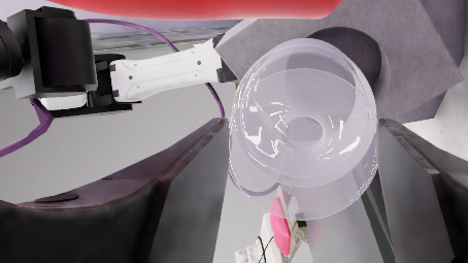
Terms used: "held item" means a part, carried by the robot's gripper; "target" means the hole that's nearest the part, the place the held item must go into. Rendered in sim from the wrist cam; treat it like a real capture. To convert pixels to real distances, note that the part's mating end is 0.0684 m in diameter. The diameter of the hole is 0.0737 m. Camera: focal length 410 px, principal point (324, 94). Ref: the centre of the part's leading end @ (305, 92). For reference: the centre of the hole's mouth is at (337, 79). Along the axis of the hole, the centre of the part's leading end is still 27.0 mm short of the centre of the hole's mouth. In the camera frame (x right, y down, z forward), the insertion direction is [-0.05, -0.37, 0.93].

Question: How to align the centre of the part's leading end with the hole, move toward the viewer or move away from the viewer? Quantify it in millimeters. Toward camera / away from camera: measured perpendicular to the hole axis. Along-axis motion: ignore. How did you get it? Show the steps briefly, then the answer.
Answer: Leading end at (305, 92), hole at (337, 79)
Gap along the axis ≈ 27.0 mm
Pushed straight in, it lands at (305, 78)
Its miss has a component of 5.5 px toward the viewer
Scale that way ≈ 1.36 px/mm
Offset = 5.5 / 1.36 = 4.0 mm
Answer: 4.0 mm away
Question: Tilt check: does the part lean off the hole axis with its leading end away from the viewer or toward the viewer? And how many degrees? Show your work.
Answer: Leading end at (305, 92)
50 mm back along its center line: (305, 110)
If it were straight, that would be at (306, 128)
The difference has a component of 17.8 px toward the viewer
At about 1.77 px/mm, that's 17.8 / 1.77 = 10.1 mm
Its rear end leans asin(10.1 / 50) = 12° that way, so its leading end points away from the viewer
Answer: 12° away
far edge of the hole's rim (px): (343, 126)
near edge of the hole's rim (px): (331, 27)
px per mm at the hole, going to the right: 1.4
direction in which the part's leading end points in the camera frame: [-0.04, -0.18, 0.98]
